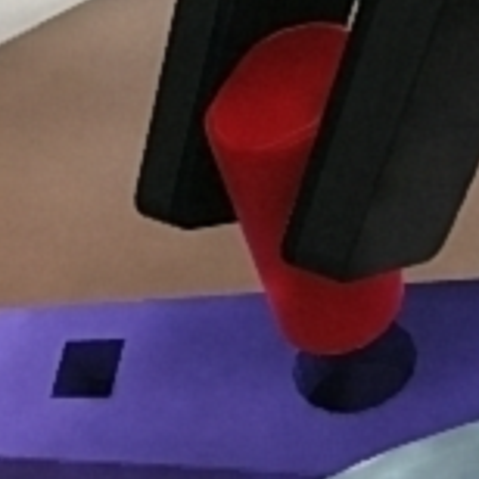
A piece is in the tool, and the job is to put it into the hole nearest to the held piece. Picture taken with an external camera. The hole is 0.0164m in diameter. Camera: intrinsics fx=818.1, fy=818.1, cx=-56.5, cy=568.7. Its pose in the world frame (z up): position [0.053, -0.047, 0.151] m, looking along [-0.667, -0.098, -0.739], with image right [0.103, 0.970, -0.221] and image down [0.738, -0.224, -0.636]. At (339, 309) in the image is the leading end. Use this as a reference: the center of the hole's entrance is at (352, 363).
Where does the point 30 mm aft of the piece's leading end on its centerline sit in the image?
(300, 154)
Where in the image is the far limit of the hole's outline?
(344, 317)
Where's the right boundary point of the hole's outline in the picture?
(416, 348)
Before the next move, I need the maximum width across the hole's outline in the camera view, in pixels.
126 px
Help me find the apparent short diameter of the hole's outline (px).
93 px
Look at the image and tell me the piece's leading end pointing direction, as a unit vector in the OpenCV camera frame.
[0.52, 0.28, 0.81]
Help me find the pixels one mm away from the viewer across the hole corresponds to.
5.7
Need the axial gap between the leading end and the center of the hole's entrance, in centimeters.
1.65 cm
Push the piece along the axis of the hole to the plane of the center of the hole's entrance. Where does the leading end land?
(350, 373)
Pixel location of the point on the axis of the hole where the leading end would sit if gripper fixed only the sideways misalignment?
(341, 298)
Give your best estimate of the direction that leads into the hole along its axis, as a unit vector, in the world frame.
[-0.25, 0.33, -0.91]
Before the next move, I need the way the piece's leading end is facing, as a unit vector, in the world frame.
[-0.28, 0.37, -0.89]
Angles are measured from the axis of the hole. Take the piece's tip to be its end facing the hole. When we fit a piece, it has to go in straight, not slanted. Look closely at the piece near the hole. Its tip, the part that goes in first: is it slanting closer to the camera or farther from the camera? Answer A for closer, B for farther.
B
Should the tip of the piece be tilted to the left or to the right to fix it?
The tip should be tilted to the left.
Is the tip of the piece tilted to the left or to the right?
The tip is tilted to the right.
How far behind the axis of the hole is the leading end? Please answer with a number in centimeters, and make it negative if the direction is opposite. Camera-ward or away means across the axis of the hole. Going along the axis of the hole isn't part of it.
-0.16
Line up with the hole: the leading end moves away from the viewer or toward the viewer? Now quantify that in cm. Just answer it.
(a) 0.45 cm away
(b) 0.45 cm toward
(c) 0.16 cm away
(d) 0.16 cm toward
c
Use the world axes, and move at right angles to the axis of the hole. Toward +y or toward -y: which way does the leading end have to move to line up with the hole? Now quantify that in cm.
+y, 0.08 cm
